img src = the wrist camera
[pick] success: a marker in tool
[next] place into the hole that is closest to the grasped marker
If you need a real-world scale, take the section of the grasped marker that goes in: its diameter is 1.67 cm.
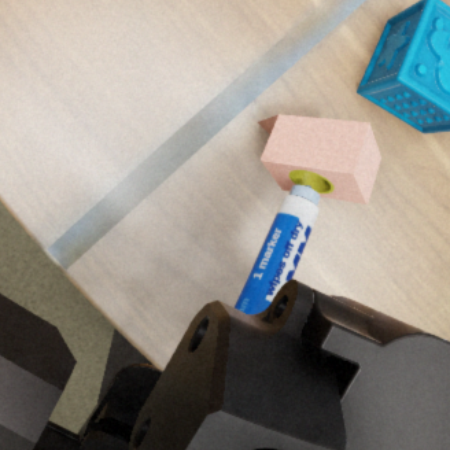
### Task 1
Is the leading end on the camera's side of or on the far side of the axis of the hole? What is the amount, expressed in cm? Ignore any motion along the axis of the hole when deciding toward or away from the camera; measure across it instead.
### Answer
camera's side, 0.2 cm
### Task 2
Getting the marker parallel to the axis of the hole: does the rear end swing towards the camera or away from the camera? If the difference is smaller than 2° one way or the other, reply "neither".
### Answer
neither
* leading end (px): (308, 185)
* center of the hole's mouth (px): (311, 182)
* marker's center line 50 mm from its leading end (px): (264, 290)
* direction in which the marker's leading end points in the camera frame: [0.42, -0.80, 0.43]
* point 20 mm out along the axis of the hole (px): (296, 222)
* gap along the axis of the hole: 0.3 cm
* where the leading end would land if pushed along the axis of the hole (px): (310, 180)
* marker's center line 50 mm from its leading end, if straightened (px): (267, 291)
